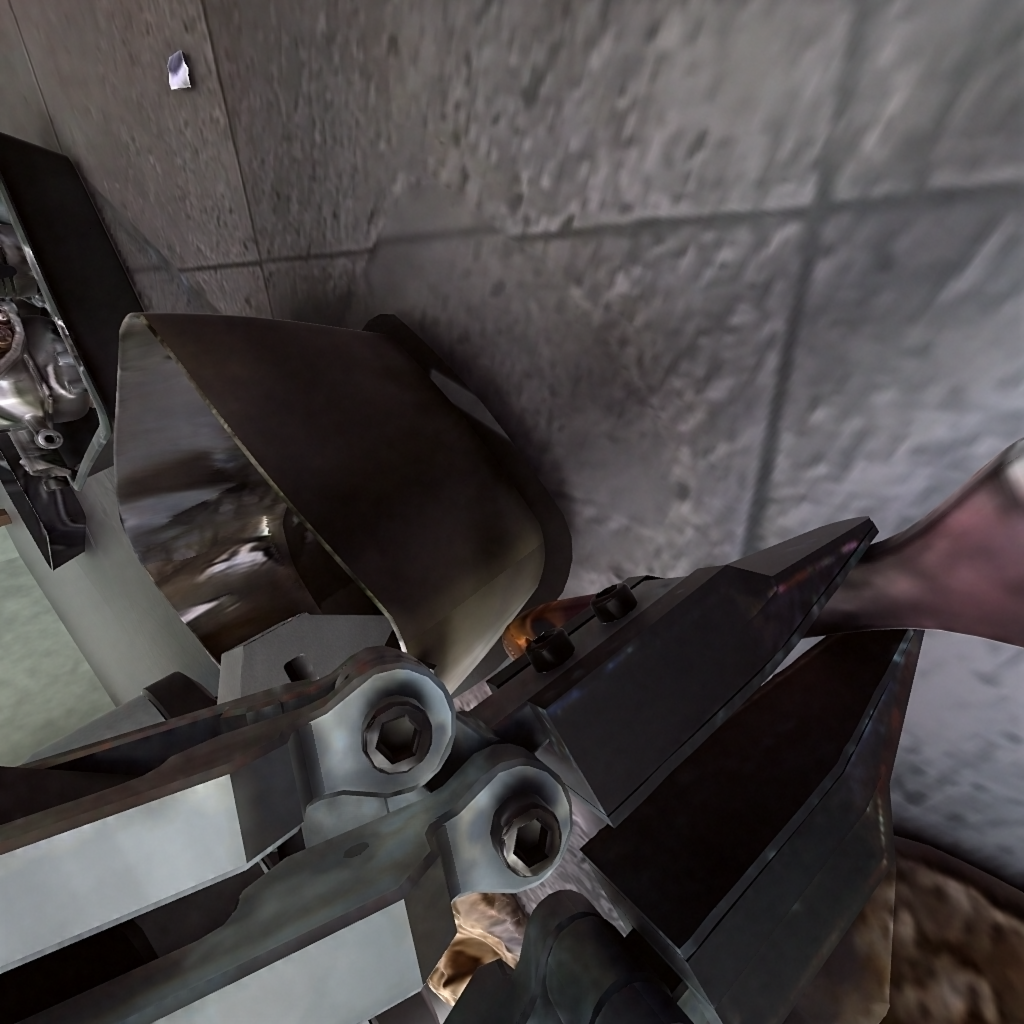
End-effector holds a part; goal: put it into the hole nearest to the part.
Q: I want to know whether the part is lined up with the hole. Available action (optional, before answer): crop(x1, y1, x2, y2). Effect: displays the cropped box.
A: crop(240, 530, 590, 880)
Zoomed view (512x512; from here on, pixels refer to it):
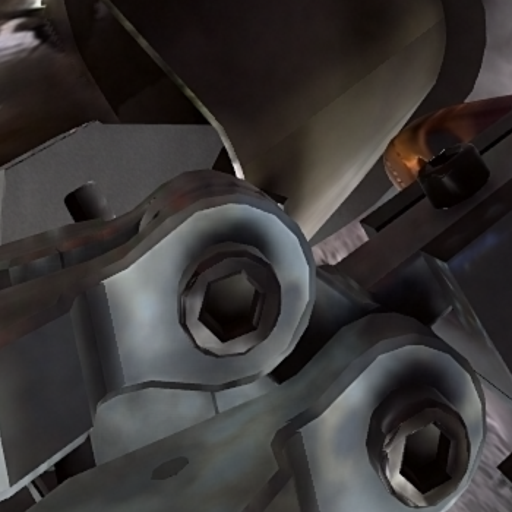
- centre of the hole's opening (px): [93, 215]
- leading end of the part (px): [398, 167]
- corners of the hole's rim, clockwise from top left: [61, 198], [94, 178], [124, 232], [92, 254]
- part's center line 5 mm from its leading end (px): [412, 165]
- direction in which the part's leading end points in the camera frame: [-0.54, 0.30, 0.78]
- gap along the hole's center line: 173 mm
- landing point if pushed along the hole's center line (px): [101, 214]

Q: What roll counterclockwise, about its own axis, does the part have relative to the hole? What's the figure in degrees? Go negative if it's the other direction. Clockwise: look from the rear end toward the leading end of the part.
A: 1.1

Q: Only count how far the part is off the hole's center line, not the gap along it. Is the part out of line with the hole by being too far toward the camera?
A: No

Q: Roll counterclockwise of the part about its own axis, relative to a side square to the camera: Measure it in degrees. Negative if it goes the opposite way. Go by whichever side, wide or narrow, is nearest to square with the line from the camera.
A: 26.3

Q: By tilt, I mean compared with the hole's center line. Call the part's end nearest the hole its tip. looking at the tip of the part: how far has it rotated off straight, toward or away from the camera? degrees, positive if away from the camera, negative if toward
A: +7.1°
